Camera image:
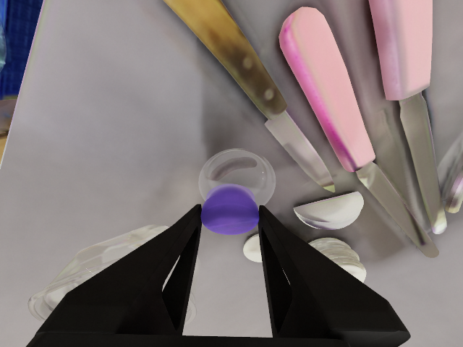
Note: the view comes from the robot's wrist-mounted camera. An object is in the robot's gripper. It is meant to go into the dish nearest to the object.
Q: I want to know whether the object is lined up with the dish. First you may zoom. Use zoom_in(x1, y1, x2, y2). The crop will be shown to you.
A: zoom_in(140, 100, 290, 250)
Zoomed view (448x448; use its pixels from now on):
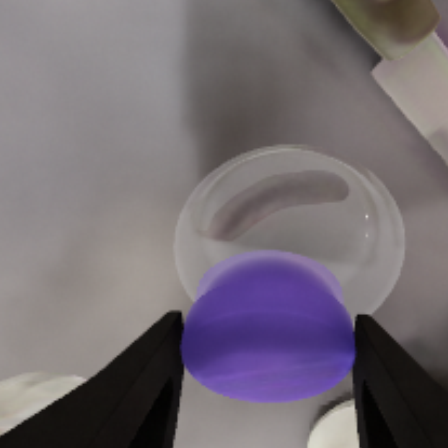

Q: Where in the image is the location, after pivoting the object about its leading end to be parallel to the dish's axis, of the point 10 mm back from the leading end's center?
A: [269, 324]

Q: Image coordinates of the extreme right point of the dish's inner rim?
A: [398, 249]

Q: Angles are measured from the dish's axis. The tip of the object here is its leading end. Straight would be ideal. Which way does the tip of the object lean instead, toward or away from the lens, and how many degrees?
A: Toward the lens, 17°

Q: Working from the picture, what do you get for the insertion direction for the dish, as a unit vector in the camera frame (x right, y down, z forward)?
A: [-0.01, -0.44, 0.90]

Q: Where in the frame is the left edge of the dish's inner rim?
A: [180, 258]

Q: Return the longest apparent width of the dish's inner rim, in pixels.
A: 217

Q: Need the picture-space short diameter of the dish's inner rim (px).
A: 187

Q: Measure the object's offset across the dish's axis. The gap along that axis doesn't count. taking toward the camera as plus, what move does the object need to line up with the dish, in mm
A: +9.5 mm

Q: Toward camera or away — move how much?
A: 9.5 mm toward the camera.

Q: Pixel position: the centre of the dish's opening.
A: [289, 254]

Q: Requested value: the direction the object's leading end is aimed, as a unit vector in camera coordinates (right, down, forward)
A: [0.02, -0.68, 0.73]

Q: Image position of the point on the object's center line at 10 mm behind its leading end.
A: [268, 332]
